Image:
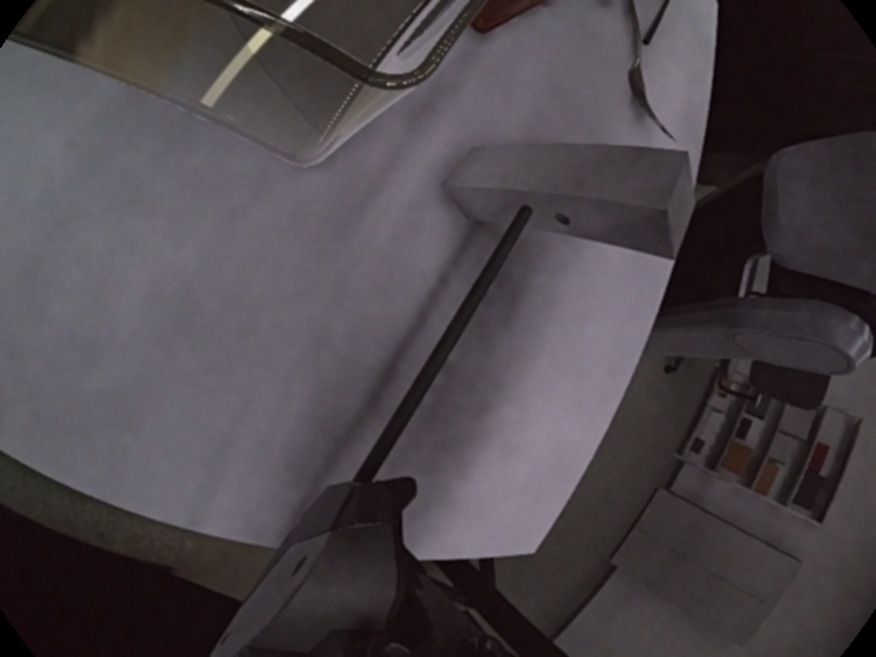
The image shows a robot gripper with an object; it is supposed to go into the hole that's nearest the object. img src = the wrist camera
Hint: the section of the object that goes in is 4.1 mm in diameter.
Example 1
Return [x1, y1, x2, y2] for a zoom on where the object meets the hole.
[460, 130, 620, 290]
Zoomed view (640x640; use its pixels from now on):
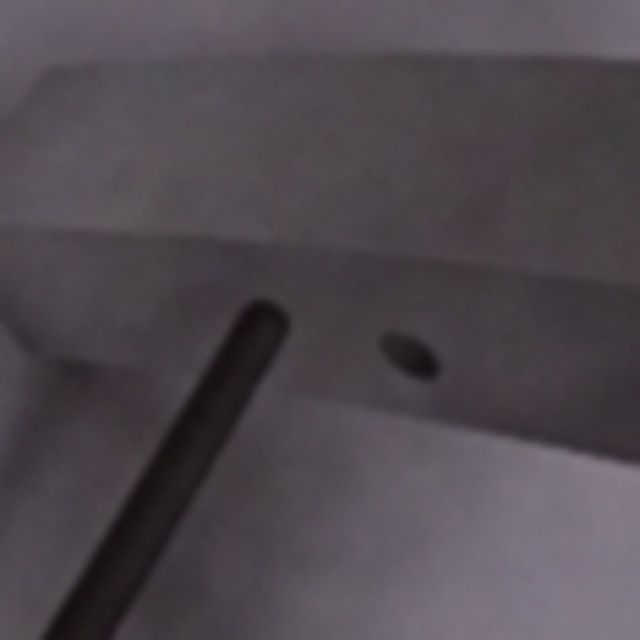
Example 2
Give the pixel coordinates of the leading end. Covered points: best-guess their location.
[272, 308]
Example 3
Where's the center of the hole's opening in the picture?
[410, 356]
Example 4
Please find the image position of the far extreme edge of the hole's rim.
[399, 370]
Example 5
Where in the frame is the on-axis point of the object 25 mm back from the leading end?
[109, 583]
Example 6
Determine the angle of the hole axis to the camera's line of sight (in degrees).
58°
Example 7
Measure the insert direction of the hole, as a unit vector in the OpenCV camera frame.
[0.57, -0.82, 0.11]
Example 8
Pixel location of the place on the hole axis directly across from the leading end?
[372, 417]
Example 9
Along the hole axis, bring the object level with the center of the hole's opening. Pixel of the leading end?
[313, 248]
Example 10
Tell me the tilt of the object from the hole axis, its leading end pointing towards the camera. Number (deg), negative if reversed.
0
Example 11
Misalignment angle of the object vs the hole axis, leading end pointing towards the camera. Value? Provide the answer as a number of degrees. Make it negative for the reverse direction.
0
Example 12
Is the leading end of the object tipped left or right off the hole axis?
left
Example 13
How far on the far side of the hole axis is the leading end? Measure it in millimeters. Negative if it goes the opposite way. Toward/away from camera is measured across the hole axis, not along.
-5
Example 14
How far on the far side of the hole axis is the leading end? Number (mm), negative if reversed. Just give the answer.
-5
